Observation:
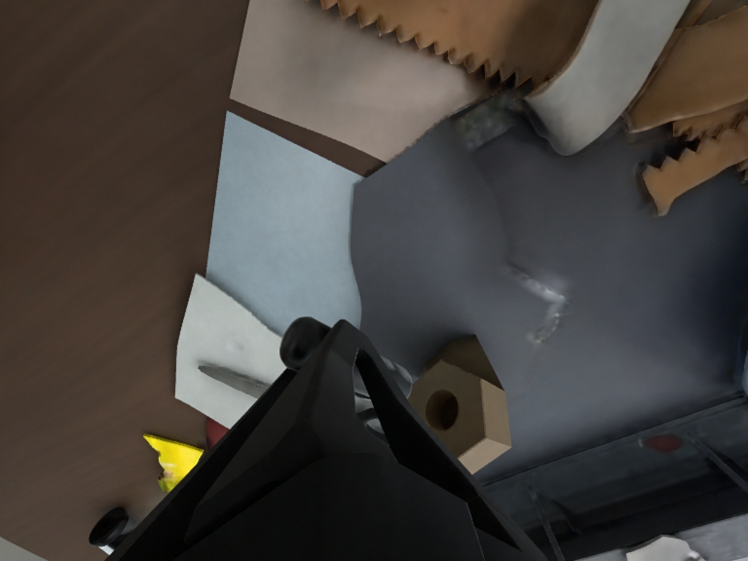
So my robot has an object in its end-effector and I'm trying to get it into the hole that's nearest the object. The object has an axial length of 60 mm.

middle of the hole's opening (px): (441, 409)
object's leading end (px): (400, 387)
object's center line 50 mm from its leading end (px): (314, 349)
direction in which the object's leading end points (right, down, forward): [0.64, 0.47, 0.61]
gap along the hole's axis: 30.3 mm
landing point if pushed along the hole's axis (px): (439, 403)
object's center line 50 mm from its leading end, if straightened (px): (308, 350)
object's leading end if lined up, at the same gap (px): (401, 394)
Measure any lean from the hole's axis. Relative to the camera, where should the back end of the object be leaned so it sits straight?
Away from the camera
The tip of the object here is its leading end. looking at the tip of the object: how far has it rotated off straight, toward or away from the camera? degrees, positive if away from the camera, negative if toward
+3.5°
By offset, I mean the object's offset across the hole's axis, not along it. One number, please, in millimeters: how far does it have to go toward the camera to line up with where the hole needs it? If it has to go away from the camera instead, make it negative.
+1.8 mm
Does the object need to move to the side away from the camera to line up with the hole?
No
